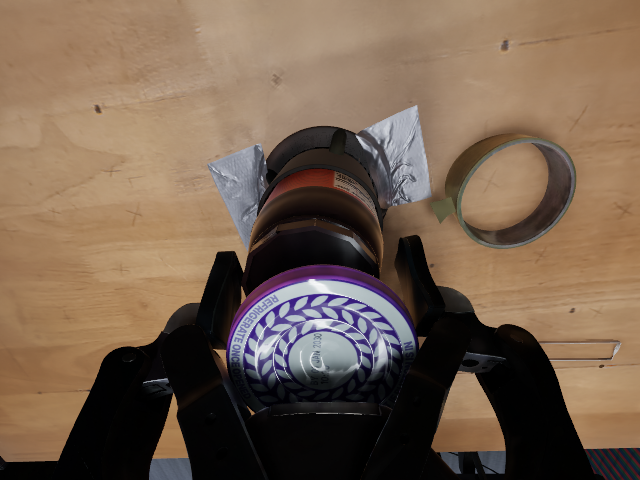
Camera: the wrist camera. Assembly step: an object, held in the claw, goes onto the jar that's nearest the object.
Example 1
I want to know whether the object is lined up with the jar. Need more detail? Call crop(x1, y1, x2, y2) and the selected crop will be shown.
crop(190, 130, 530, 470)
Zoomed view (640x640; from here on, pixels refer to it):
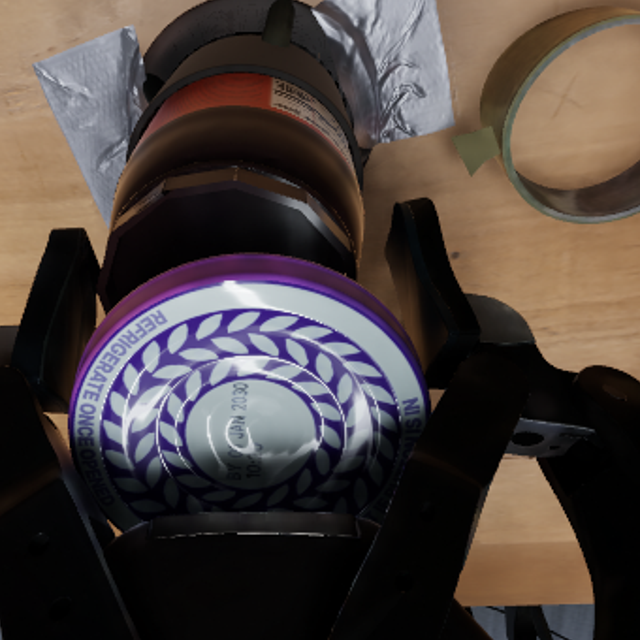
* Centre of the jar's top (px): (226, 300)
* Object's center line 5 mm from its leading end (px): (250, 430)
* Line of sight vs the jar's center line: 36 deg
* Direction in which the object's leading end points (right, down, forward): [-0.01, -0.32, 0.95]
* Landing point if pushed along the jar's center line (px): (255, 323)
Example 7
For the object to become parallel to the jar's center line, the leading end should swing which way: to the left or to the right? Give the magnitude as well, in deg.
3 deg right
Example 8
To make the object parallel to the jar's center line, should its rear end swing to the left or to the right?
Left
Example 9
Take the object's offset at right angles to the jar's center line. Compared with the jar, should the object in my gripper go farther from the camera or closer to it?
It should go closer to the camera.
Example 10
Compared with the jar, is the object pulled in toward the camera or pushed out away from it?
Pushed out
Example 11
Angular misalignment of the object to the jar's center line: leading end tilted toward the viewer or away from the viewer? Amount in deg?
8 deg away
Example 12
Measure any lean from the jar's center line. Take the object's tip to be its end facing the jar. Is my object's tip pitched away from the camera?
Yes.
